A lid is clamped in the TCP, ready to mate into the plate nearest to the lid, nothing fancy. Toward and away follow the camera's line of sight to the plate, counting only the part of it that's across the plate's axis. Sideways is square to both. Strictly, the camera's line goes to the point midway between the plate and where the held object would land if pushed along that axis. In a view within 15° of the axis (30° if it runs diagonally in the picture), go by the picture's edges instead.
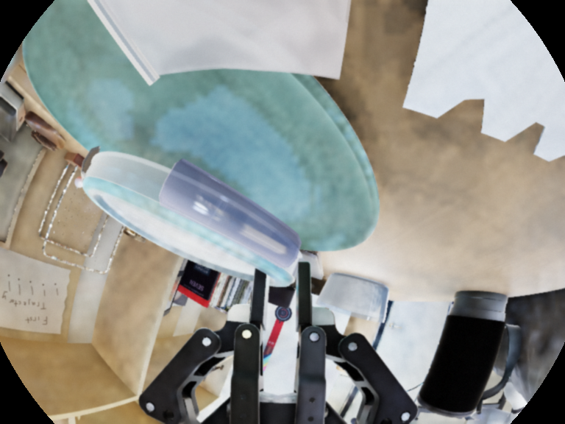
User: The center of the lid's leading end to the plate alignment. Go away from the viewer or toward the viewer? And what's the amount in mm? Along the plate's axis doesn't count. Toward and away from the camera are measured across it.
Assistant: Hard to tell from this view: somewhere between 13 mm toward and 0 mm. I'd look again from closer, or from another side.
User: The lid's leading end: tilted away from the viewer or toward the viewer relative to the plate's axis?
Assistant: away
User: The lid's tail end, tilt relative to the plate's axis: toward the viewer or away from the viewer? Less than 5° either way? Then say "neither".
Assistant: toward
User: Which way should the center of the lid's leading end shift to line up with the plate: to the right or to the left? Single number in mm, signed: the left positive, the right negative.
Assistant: 28
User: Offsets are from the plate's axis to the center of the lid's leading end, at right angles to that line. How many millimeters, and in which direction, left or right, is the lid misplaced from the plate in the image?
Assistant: 28 mm, right
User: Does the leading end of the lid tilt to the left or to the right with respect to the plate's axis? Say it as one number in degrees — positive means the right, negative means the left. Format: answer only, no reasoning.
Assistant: 1
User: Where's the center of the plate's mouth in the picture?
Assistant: (170, 178)
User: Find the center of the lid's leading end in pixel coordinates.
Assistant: (190, 221)
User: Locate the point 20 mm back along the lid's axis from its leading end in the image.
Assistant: (179, 246)
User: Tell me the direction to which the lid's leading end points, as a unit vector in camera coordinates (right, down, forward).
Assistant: [0.28, -0.86, 0.42]
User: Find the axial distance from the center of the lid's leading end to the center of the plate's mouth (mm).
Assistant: 20 mm
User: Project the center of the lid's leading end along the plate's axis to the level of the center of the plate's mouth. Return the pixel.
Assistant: (202, 197)
